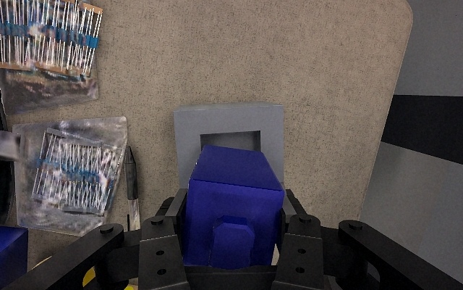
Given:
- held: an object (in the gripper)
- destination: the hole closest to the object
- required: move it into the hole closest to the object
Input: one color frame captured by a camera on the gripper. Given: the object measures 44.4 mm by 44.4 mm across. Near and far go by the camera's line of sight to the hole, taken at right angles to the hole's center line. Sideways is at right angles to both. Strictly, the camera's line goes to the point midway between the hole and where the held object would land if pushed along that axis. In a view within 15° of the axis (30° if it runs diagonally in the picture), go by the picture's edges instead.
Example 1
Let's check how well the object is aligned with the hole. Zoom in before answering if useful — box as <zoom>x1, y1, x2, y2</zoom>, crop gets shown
<zoom>150, 100, 340, 290</zoom>
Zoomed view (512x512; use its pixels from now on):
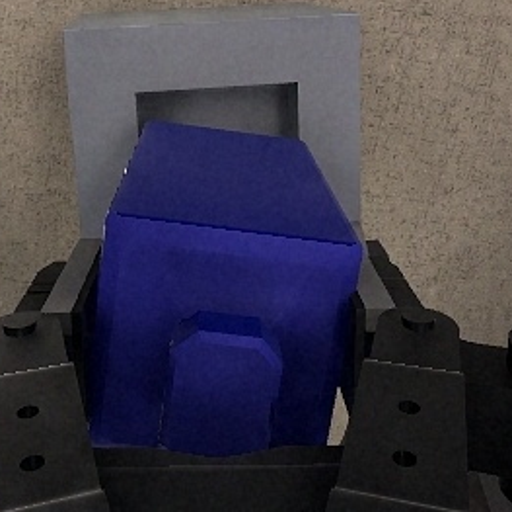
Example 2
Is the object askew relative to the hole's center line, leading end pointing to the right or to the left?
Right
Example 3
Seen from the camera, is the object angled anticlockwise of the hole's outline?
No
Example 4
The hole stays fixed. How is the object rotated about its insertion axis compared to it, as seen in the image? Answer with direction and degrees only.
clockwise 11 degrees
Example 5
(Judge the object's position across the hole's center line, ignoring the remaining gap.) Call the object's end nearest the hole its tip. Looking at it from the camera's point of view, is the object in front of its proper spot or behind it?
behind
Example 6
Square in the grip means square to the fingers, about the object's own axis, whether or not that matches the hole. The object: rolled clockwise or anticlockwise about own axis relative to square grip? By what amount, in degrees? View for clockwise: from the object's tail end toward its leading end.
Clockwise, 9°
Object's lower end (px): (215,206)
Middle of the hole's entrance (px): (221,166)
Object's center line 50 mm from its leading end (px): (217,281)
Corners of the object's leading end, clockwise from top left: (145,118), (306,140), (281,289), (127,270)
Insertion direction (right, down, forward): [-0.12, -0.20, 0.97]
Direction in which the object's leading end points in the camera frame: [-0.01, -0.20, 0.98]
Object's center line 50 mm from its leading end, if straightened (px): (241,281)
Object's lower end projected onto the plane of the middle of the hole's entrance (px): (207,184)
